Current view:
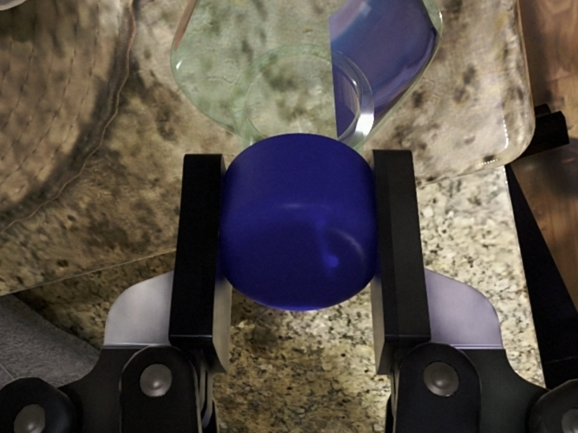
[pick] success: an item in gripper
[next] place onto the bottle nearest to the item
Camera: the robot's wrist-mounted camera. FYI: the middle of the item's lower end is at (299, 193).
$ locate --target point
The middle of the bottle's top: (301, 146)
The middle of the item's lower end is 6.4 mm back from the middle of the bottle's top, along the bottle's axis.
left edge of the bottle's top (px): (238, 145)
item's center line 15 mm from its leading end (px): (298, 248)
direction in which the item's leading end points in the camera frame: [0.04, -0.68, 0.73]
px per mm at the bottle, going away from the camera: 4.2
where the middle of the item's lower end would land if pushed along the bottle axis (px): (299, 175)
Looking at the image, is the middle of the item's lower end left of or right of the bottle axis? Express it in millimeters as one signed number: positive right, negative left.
0
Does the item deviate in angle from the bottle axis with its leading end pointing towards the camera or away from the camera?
towards
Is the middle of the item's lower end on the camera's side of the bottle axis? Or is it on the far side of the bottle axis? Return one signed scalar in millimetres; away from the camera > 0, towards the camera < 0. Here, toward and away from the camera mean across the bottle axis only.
7
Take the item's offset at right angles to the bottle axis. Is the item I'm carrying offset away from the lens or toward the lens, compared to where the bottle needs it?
It's offset away from the lens.
